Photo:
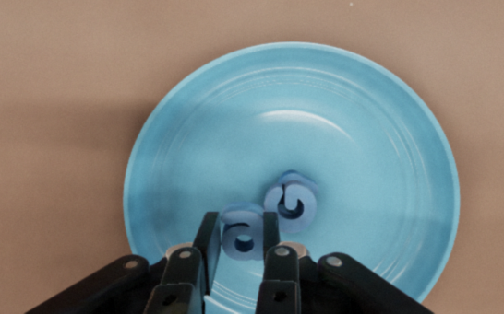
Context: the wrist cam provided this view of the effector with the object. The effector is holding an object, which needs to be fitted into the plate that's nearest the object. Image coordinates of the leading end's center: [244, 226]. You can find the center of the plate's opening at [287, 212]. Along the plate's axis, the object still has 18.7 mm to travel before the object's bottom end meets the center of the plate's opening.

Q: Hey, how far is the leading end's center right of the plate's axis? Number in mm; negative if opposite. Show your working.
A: Leading end at [244, 226], plate at [287, 212]
Gap along the axis ≈ 18.7 mm
Pushed straight in, it lands at [246, 211]
Its miss has a component of 41.3 px left
Scale that way ≈ 1.68 px/mm
Offset = 41.3 / 1.68 = 24.6 mm
Answer: -24.6
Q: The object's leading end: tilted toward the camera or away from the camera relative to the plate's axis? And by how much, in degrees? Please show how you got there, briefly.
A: If it were straight, the object would be seen about 26° from end-on
It's seen about 41° from end-on
Its back end leans 41 - 26 = 15° away from the camera, so its leading end points toward the camera
Answer: toward, 15 degrees
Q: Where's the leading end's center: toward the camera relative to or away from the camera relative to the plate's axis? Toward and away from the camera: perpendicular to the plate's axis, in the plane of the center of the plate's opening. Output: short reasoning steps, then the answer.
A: Leading end at [244, 226], plate at [287, 212]
Gap along the axis ≈ 18.7 mm
Pushed straight in, it lands at [246, 211]
Its miss has a component of 1.9 px toward the camera
Scale that way ≈ 1.59 px/mm
Offset = 1.9 / 1.59 = 1.2 mm
Answer: toward
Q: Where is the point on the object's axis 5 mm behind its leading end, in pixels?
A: [244, 232]
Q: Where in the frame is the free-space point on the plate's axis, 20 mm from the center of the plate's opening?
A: [290, 228]
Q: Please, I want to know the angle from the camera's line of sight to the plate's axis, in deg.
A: 24 degrees
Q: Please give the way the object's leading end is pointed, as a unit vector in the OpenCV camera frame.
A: [0.02, -0.40, 0.92]
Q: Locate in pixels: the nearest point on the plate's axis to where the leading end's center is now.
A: [290, 227]
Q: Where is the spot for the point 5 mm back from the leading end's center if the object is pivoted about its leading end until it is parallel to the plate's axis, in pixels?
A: [243, 230]
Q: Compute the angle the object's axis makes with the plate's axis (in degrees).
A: 15 degrees
